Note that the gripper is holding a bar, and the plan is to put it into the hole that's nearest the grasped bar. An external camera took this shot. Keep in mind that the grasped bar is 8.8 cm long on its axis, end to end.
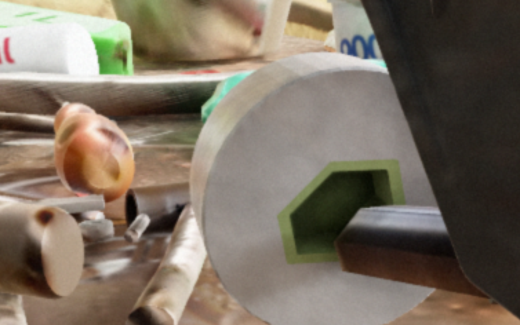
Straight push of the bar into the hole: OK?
Not yet. Swing the bar's rear end 17 deg left and 14 deg down in the image, pivoting on its leading end. Move the bar 3.5 mm left and 3.6 mm up in the image. Then push it straight in.
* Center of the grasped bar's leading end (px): (364, 237)
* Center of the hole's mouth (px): (342, 212)
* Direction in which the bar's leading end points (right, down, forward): [-0.36, -0.13, 0.92]
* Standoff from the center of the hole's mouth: 2.5 mm
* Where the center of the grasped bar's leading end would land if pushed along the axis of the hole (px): (360, 232)
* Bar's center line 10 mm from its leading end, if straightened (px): (384, 258)
